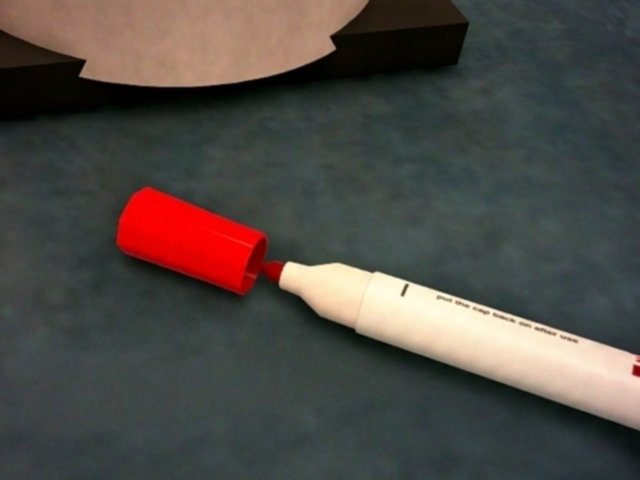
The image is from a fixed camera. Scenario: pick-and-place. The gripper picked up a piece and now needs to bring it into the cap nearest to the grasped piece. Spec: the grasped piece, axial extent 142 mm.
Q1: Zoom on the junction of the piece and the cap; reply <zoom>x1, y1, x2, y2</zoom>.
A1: <zoom>220, 170, 380, 330</zoom>
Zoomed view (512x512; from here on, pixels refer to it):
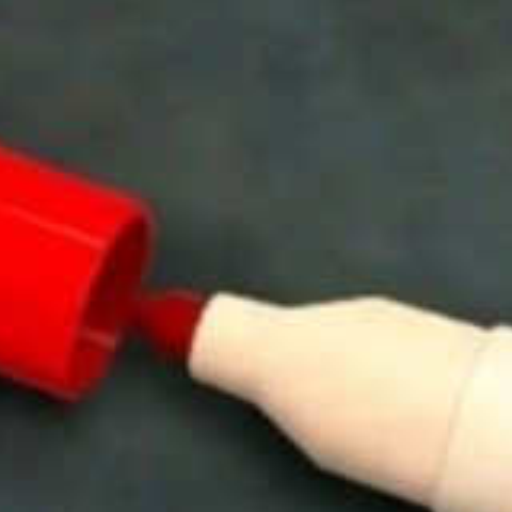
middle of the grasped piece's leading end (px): (132, 310)
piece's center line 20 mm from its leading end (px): (387, 395)
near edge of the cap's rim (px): (88, 295)
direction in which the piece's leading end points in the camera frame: [-0.93, -0.29, 0.23]
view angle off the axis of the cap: 76 degrees
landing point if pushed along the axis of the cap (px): (110, 301)
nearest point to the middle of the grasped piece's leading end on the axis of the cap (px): (131, 311)
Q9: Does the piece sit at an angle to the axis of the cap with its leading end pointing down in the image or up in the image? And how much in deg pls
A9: down, 2 degrees
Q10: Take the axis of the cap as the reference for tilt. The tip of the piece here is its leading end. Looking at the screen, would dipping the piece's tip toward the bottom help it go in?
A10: No
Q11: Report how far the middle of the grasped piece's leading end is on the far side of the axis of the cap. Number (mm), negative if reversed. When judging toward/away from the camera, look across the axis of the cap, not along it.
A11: 0
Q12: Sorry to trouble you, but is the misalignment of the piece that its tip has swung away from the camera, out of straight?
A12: Yes
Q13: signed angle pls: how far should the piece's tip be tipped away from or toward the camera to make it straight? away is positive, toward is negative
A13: -4°
